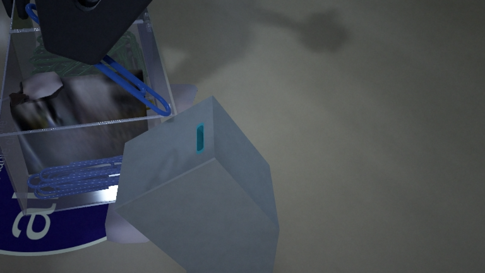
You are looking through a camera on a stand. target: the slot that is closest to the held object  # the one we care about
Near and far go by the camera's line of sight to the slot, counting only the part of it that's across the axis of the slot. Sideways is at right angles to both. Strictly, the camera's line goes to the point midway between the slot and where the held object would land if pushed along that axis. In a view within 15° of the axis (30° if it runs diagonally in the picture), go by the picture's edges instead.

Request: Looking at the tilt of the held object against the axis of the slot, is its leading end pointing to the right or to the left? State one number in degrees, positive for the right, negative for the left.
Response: 10
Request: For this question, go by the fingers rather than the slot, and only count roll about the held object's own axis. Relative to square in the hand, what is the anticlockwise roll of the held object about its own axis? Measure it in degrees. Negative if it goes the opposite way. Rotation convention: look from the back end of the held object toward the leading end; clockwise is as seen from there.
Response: -6
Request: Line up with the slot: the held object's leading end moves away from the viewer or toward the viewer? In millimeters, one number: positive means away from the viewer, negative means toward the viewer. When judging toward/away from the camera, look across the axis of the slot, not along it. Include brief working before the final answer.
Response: Leading end at (170, 113), slot at (200, 137)
Gap along the axis ≈ 8.7 mm
Pushed straight in, it lands at (186, 131)
Its miss has a component of 13.9 px away from the viewer
Scale that way ≈ 1.66 px/mm
Offset = 13.9 / 1.66 = 8.4 mm
=> -8.4
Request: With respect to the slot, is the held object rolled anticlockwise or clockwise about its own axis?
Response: anticlockwise
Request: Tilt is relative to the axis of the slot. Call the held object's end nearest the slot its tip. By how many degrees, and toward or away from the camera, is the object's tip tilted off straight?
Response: 12 degrees, toward the camera.
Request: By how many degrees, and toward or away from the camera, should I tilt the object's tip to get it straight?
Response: 12 degrees, away from the camera.
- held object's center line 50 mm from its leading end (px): (28, 5)
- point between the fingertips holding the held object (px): (73, 53)
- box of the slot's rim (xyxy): [197, 125, 203, 150]
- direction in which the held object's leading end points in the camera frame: [0.72, 0.57, 0.40]
